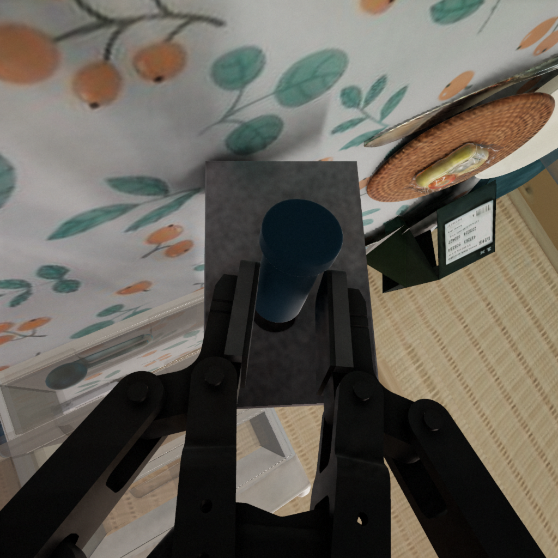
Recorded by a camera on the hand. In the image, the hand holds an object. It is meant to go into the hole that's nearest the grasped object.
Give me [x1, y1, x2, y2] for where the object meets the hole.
[160, 200, 320, 360]
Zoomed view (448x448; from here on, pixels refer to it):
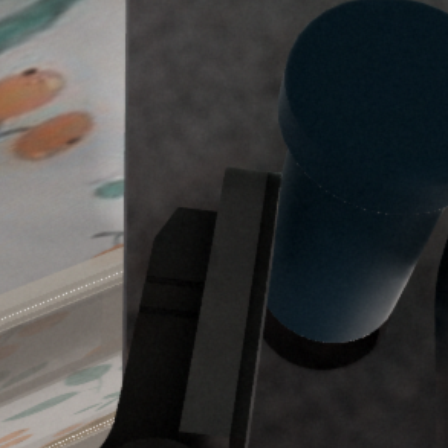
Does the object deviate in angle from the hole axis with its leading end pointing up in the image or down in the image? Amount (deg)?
Down, 16°
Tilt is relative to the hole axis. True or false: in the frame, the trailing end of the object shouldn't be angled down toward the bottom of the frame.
False
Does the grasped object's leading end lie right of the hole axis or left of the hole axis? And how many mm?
Right, 0.1 mm
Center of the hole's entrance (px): x=322, y=299
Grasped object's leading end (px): x=328, y=279
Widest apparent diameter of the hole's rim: 141 px
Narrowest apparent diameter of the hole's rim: 137 px
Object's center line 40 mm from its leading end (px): x=387, y=122
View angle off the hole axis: 11°
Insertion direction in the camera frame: [-0.06, 0.25, 0.97]
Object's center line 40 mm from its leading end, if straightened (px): x=348, y=208
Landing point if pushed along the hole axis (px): x=322, y=297
